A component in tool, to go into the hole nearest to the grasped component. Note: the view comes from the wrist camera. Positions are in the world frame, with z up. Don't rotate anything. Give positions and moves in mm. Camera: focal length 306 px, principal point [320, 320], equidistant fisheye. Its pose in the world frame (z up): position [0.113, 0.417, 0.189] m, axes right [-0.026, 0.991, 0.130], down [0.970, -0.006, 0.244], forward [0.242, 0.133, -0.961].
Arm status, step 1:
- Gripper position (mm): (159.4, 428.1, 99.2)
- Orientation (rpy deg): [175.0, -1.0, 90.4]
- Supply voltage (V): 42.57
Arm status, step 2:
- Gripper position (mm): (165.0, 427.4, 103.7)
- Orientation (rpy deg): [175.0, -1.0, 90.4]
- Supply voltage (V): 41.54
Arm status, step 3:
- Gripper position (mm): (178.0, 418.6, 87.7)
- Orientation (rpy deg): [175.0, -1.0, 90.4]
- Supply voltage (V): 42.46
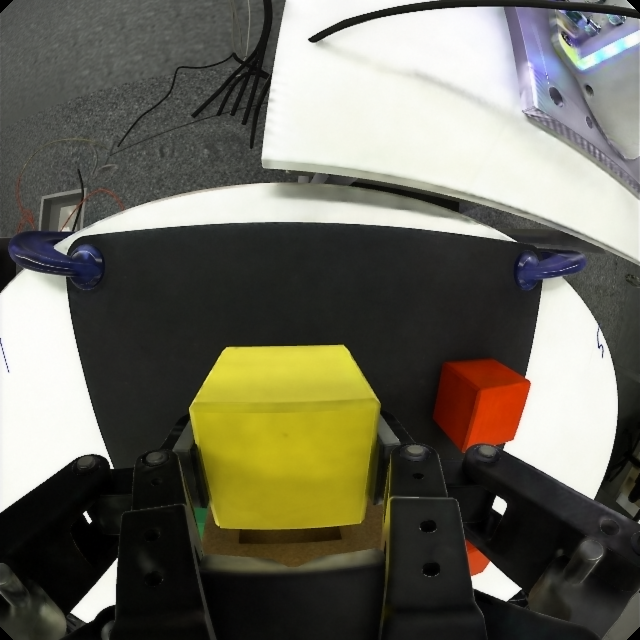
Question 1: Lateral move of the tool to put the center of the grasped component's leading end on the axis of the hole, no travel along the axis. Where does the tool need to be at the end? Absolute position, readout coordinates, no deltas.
(178.0, 418.1, 73.4)
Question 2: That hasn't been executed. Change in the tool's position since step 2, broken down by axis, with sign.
(13.0, -8.8, -16.0)
